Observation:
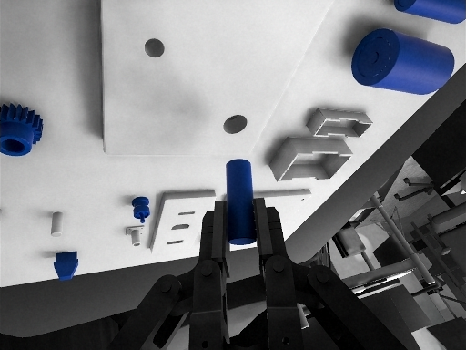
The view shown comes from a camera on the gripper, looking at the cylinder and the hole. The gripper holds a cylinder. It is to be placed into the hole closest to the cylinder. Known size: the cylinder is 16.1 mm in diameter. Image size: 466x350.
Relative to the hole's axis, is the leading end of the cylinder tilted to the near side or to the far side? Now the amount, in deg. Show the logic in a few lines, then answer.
Leading end at (238, 164)
30 mm back along its center line: (240, 209)
If it were straight, that would be at (253, 204)
The difference has a component of 1.3 px to the far side
At about 0.78 px/mm, that's 1.3 / 0.78 = 1.7 mm
Its rear end leans asin(1.7 / 30) = 3° that way, so its leading end points to the near side
Answer: near side, 3°

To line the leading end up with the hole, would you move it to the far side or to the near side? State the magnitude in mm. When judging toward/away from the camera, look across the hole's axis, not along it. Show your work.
Leading end at (238, 164), hole at (235, 124)
Gap along the axis ≈ 28.2 mm
Pushed straight in, it lands at (226, 133)
Its miss has a component of 5.0 px to the far side
Scale that way ≈ 1.0 px/mm
Offset = 5.0 / 1.0 = 5.0 mm
Answer: near side, 5.0 mm
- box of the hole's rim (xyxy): [223, 115, 247, 133]
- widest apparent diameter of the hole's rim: 25 px
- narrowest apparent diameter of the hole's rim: 17 px
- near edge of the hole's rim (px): (232, 116)
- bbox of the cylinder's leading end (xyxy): [225, 158, 250, 170]
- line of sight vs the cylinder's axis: 60°
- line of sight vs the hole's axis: 47°
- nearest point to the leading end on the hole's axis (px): (248, 155)
